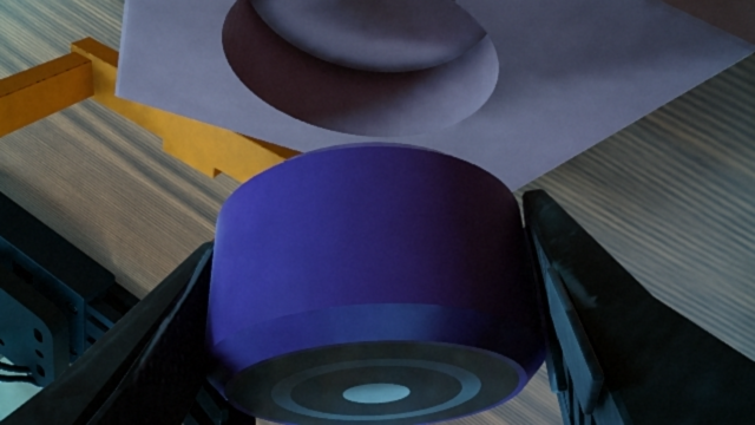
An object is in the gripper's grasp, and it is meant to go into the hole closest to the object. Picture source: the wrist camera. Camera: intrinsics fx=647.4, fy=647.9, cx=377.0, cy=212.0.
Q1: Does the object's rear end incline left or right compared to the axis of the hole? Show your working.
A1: Leading end at (369, 221)
20 mm back along its center line: (374, 343)
If it were straight, that would be at (352, 348)
The difference has a component of 20.2 px right
At about 7.02 px/mm, that's 20.2 / 7.02 = 2.9 mm
Its rear end leans asin(2.9 / 20) = 8° that way, so its leading end points left
So: right

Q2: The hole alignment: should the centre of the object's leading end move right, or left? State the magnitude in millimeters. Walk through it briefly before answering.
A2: Leading end at (369, 221), hole at (359, 68)
Gap along the axis ≈ 28.8 mm
Pushed straight in, it lands at (389, 67)
Its miss has a component of 29.3 px right
Scale that way ≈ 5.75 px/mm
Offset = 29.3 / 5.75 = 5.1 mm
So: 5.1 mm left

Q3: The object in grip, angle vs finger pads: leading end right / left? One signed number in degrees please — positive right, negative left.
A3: 0

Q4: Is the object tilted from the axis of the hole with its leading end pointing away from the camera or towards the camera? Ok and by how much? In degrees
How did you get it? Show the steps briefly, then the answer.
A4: If it were straight, the object would be seen about 69° from end-on
It's seen about 59° from end-on
Its rear end leans 69 - 59 = 10° towards the camera, so its leading end points away from the camera
So: 10° away

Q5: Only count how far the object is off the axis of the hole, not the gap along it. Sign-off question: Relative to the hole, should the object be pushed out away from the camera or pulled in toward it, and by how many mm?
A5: Out away from the camera, 1.7 mm

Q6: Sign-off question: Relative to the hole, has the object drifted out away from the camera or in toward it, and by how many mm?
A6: In toward the camera, 1.7 mm

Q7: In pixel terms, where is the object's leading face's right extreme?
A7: (502, 223)

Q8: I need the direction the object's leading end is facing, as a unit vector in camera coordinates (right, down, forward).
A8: [-0.04, -0.85, 0.52]

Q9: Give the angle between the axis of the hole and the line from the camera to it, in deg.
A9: 56

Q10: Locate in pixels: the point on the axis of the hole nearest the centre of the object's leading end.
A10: (336, 220)
